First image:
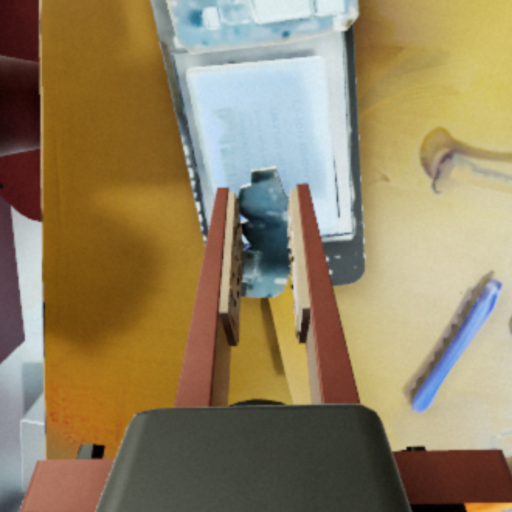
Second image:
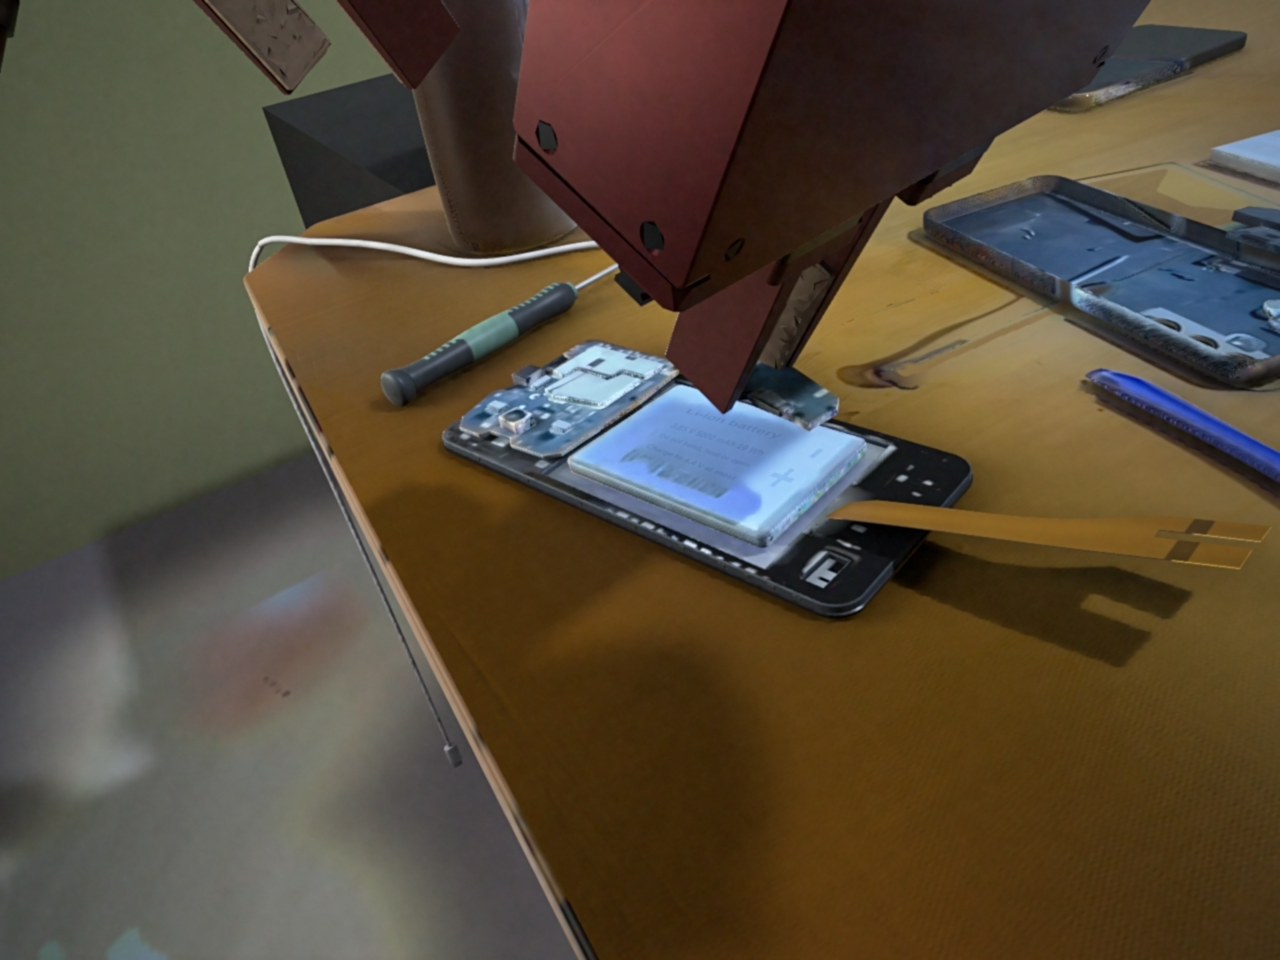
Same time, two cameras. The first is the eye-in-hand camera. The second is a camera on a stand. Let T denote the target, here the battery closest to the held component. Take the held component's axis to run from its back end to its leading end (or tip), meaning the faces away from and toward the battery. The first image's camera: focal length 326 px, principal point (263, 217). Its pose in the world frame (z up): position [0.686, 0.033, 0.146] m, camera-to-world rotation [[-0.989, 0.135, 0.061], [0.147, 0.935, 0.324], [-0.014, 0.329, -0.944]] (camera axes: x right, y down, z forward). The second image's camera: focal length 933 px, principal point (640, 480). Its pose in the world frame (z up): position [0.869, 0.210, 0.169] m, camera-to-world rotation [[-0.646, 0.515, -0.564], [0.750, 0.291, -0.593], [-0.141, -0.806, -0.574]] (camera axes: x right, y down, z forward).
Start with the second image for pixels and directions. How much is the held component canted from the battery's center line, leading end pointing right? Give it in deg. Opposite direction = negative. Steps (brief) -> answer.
Leading end at (761, 387)
10 mm back along its center line: (759, 355)
If it were straight, that would be at (758, 355)
The difference has a component of 0.7 px right
At about 3.81 px/mm, that's 0.7 / 3.81 = 0.2 mm
Its back end leans asin(0.2 / 10) = 1° that way, so its leading end points left
So: -1
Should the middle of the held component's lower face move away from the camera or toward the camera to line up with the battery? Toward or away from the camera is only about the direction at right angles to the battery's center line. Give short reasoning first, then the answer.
Leading end at (761, 387), battery at (712, 448)
Gap along the axis ≈ 29.4 mm
Pushed straight on, it lands at (767, 475)
Its miss has a component of 31.8 px toward the camera
Scale that way ≈ 1.92 px/mm
Offset = 31.8 / 1.92 = 16.6 mm
So: away
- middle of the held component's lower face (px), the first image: (268, 235)
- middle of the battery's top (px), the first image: (268, 157)
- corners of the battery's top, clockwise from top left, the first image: (183, 69), (325, 45), (340, 233), (221, 249)
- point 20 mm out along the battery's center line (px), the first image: (267, 166)
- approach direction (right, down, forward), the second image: [0.14, 0.81, 0.57]
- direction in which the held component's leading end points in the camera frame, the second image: [0.12, 0.80, 0.58]
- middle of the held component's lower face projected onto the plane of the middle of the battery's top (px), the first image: (268, 209)
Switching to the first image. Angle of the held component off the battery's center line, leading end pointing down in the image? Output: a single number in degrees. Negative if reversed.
-1
